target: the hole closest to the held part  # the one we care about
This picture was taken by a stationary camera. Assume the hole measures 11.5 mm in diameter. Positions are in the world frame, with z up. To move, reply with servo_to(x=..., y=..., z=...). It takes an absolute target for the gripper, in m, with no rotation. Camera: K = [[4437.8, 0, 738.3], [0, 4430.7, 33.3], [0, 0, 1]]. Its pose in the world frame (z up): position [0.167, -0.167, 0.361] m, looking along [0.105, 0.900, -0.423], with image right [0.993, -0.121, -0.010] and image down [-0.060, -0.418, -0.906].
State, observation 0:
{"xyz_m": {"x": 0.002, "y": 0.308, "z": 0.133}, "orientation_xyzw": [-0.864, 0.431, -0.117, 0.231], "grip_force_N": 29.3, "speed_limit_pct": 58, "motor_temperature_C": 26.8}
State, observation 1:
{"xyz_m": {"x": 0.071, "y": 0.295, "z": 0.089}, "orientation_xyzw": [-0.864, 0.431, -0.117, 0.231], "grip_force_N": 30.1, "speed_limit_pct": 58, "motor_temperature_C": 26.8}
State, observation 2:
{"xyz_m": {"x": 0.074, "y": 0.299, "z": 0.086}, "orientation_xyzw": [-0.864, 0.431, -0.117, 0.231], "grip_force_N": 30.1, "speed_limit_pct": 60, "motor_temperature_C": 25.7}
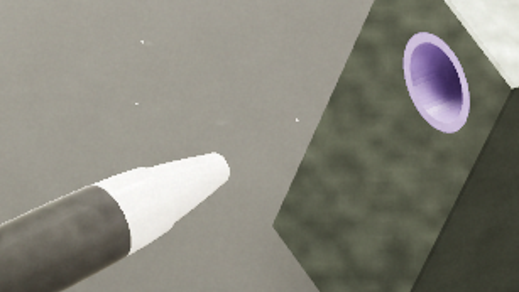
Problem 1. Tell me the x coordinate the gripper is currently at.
0.074 m
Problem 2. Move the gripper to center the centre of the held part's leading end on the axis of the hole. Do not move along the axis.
servo_to(x=0.076, y=0.296, z=0.089)
